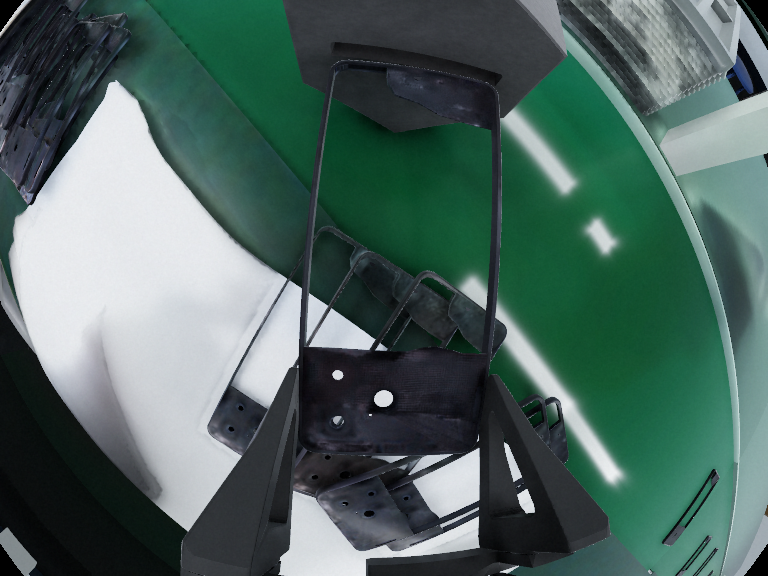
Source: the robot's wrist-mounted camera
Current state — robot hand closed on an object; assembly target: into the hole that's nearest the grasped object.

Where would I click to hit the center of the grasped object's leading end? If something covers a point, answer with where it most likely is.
(417, 70)
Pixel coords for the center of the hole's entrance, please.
(417, 60)
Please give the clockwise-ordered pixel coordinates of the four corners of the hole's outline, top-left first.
(330, 41), (503, 75), (495, 86), (331, 55)
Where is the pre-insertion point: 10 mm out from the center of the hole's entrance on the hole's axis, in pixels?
(415, 75)
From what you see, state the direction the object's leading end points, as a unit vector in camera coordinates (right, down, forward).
[0.08, -1.00, -0.02]
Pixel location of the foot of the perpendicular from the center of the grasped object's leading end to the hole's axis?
(416, 72)
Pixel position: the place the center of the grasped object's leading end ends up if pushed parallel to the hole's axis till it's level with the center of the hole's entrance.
(418, 58)
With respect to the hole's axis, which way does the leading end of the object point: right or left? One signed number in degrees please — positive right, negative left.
-3
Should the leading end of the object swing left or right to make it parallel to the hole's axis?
right
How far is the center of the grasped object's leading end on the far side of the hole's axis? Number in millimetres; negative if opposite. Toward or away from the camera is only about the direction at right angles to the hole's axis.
-2
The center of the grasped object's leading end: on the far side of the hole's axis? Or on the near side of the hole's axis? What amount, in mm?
near side, 2 mm
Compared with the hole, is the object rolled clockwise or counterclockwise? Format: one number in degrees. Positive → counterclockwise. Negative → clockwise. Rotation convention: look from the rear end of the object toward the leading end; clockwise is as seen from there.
-1
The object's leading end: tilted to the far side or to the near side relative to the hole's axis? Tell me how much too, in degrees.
far side, 1°
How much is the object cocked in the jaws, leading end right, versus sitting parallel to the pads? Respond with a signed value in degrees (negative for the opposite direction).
0
